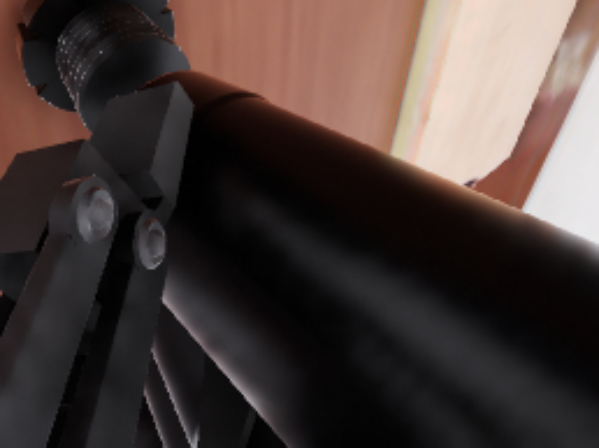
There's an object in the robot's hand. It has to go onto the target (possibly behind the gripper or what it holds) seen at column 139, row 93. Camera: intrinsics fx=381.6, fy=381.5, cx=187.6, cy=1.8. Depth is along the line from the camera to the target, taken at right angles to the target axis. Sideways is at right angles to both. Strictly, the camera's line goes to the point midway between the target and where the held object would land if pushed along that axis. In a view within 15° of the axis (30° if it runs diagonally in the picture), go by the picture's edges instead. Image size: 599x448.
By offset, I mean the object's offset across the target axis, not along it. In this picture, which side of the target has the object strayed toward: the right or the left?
It has strayed toward the left.
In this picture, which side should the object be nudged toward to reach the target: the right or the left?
It should be nudged toward the right.
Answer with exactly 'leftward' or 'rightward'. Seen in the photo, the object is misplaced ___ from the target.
leftward
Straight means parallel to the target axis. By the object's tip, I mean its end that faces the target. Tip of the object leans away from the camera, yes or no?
Yes
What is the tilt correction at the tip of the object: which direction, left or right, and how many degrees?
Right, 14.6°
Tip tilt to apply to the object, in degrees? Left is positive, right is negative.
-14.6°
